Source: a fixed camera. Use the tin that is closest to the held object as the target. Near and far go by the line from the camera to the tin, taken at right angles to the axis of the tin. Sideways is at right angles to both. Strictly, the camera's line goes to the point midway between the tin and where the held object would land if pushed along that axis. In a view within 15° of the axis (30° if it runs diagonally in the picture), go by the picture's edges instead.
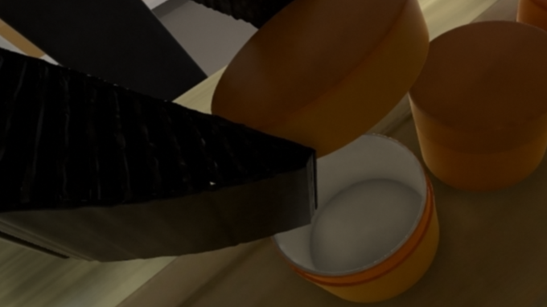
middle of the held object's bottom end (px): (331, 80)
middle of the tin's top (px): (345, 195)
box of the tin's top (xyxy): [266, 131, 428, 277]
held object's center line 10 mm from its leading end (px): (303, 42)
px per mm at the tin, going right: 3.4
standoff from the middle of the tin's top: 25.6 mm
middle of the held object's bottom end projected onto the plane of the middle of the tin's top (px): (361, 148)
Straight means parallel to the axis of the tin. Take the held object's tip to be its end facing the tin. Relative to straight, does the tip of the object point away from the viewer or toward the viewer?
toward
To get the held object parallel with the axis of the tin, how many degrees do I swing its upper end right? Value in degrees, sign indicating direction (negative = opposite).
11
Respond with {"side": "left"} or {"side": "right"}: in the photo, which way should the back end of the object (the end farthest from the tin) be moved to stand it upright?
{"side": "right"}
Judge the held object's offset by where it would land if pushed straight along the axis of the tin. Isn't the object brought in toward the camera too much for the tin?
No
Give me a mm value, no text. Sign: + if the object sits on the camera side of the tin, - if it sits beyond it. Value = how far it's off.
-13.7
